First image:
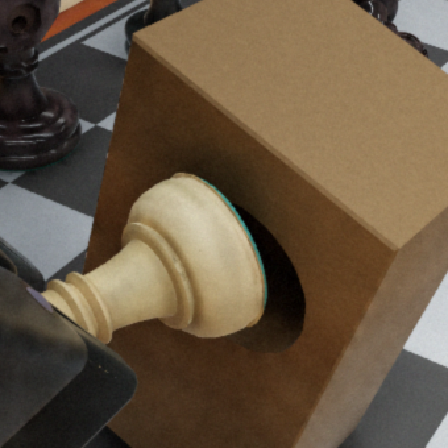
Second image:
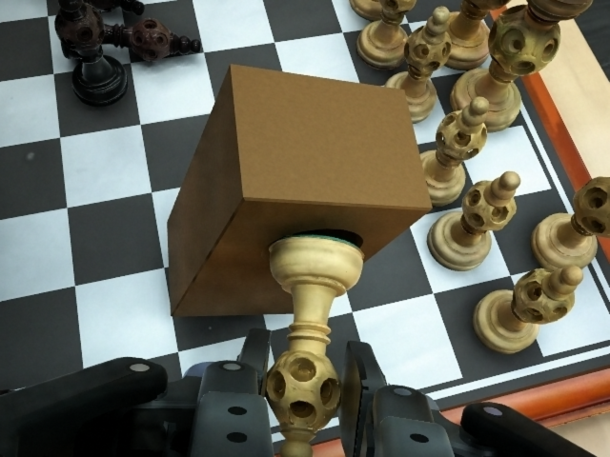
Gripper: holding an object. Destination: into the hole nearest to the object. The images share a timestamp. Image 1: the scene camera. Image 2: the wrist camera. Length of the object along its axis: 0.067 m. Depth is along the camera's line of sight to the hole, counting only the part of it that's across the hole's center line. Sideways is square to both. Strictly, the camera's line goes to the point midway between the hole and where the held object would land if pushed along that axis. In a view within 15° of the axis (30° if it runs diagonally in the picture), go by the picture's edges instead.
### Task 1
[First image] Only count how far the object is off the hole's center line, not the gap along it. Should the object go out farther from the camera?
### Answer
Yes
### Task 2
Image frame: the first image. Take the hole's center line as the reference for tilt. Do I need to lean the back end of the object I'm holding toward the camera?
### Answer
Yes.
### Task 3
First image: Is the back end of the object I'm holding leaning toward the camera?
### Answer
No.
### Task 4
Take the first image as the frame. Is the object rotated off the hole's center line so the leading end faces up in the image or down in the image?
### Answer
Down
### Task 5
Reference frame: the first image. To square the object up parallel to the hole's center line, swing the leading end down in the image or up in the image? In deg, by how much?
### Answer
Up, 9 degrees
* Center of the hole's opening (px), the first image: x=233, y=275
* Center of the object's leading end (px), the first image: x=218, y=248
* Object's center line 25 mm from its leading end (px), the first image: x=88, y=313
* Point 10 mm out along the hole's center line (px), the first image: x=194, y=305
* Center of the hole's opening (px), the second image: x=312, y=249
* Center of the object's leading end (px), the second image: x=316, y=250
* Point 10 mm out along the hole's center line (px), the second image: x=316, y=278
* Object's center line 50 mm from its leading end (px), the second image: x=302, y=420
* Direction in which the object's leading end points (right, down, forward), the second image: [0.09, -0.92, 0.38]
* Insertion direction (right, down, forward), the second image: [-0.13, -0.91, 0.39]
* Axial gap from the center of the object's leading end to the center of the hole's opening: 3.8 mm
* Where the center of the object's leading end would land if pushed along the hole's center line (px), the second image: x=315, y=239
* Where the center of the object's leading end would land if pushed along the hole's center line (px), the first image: x=232, y=237
